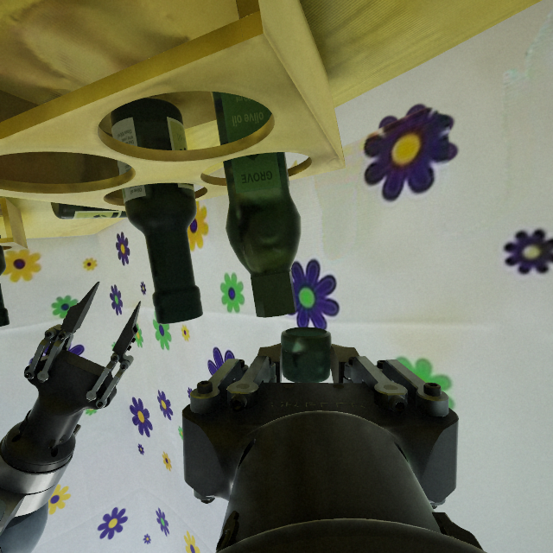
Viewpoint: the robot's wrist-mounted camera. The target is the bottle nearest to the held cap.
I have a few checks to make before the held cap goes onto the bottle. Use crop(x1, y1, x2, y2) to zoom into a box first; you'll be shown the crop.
crop(230, 270, 380, 420)
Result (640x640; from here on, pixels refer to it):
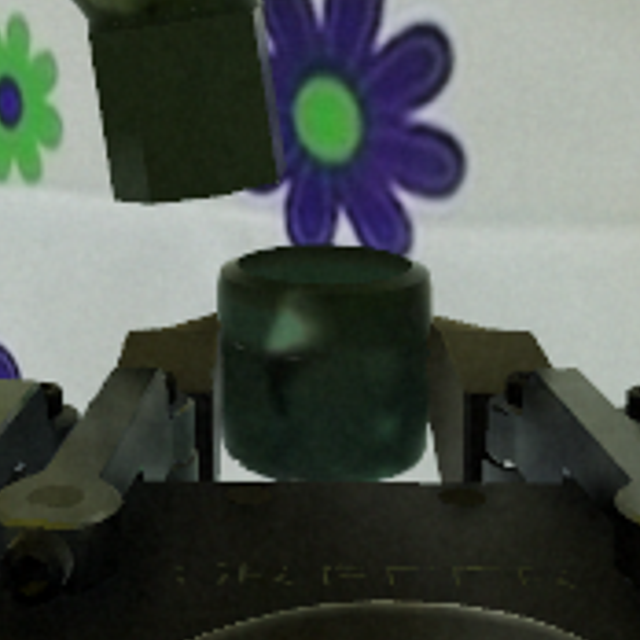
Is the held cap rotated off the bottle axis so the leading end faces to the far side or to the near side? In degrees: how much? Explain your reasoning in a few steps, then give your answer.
Leading end at (324, 262)
20 mm back along its center line: (324, 395)
If it were straight, that would be at (343, 394)
The difference has a component of 0.5 px to the far side
At about 2.11 px/mm, that's 0.5 / 2.11 = 0.2 mm
Its back end leans asin(0.2 / 20) = 1° that way, so its leading end points to the near side
=> Near side, 1°
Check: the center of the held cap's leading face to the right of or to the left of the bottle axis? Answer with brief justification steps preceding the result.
Leading end at (324, 262), bottle at (201, 184)
Gap along the axis ≈ 13.9 mm
Pushed straight on, it lands at (310, 170)
Its miss has a component of 109.8 px right
Scale that way ≈ 6.74 px/mm
Offset = 109.8 / 6.74 = 16.3 mm
=> Right
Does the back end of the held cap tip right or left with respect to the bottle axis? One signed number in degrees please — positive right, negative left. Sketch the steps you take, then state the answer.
Leading end at (324, 262)
20 mm back along its center line: (324, 395)
If it were straight, that would be at (343, 394)
The difference has a component of 19.1 px left
At about 6.72 px/mm, that's 19.1 / 6.72 = 2.8 mm
Its back end leans asin(2.8 / 20) = 8° that way, so its leading end points right
=> -8
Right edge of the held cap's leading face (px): (429, 262)
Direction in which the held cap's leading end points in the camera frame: [-0.01, -1.00, -0.07]
